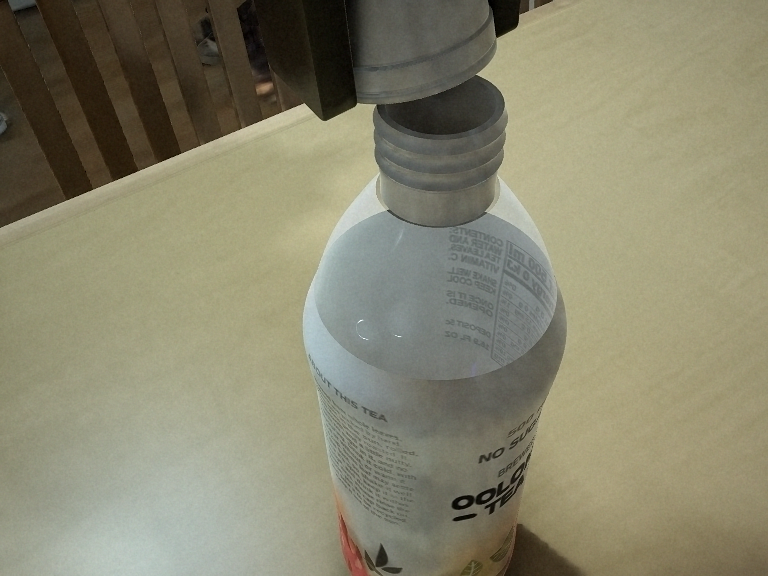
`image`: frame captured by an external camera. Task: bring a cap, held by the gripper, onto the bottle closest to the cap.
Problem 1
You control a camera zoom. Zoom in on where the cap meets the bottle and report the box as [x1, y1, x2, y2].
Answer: [180, 0, 520, 340]
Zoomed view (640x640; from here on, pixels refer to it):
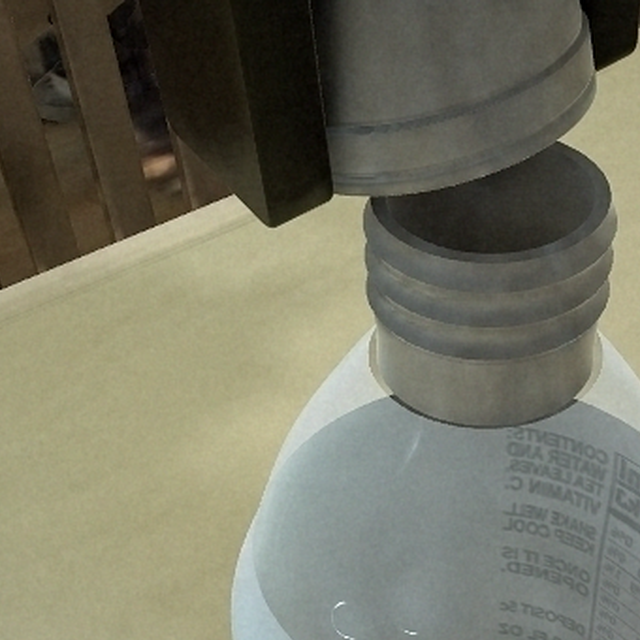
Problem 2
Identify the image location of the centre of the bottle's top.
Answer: (489, 192)
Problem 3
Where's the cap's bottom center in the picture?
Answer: (433, 117)
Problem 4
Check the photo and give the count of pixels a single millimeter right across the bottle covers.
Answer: 9.7
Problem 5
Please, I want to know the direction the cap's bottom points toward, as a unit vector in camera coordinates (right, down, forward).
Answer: [0.22, 0.74, 0.63]
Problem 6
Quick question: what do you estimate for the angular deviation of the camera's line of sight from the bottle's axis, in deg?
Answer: 57.6
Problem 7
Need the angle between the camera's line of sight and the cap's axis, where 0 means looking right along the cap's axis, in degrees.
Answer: 67.2
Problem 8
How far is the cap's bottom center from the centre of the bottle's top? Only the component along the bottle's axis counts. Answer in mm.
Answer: 7.7 mm
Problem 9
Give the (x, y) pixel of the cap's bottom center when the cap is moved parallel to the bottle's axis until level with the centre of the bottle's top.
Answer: (433, 184)
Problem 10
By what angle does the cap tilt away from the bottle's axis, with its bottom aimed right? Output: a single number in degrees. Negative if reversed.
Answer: 11.6
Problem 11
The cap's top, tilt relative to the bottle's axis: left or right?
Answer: left
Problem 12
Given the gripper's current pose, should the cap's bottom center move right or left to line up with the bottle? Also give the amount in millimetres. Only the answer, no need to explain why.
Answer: 5.8 mm right
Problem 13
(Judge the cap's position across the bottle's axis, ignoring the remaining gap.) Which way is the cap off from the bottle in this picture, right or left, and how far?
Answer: Left, 5.8 mm
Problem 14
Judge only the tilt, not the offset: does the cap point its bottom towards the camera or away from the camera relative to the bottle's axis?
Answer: towards
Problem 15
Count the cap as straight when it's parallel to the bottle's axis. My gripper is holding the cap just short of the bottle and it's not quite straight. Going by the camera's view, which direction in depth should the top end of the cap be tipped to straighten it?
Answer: Toward the camera
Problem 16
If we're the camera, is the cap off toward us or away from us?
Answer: away from us
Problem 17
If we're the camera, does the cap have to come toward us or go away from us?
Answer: toward us
